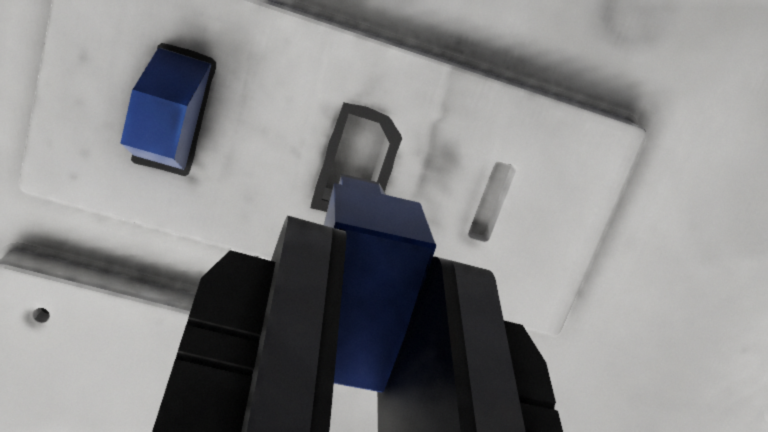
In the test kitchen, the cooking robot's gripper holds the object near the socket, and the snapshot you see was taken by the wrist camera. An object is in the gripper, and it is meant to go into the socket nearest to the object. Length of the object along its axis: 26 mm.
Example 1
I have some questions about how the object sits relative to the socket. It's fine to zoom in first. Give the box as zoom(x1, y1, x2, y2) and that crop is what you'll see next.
zoom(210, 30, 510, 330)
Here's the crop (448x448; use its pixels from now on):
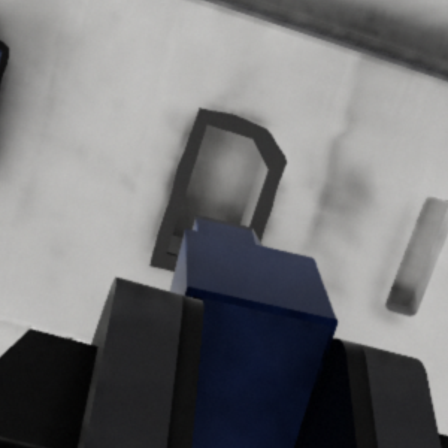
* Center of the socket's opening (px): [221, 200]
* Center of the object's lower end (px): [218, 303]
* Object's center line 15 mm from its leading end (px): [224, 367]
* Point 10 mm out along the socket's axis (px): [224, 220]
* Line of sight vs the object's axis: 22°
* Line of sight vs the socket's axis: 14°
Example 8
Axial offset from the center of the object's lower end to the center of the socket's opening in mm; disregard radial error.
Hard to tell from nearly end-on: roughly 27 to 42 mm. A look from the side would settle it.
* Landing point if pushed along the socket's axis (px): [207, 215]
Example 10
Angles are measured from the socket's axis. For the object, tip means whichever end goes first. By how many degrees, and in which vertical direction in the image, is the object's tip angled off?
2° up
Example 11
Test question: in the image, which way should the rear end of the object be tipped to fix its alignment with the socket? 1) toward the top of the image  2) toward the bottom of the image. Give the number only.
1
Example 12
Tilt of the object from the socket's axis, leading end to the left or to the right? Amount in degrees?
0°
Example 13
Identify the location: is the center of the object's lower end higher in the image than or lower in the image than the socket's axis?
Lower
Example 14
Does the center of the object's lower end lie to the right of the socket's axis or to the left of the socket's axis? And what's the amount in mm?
1.8 mm left
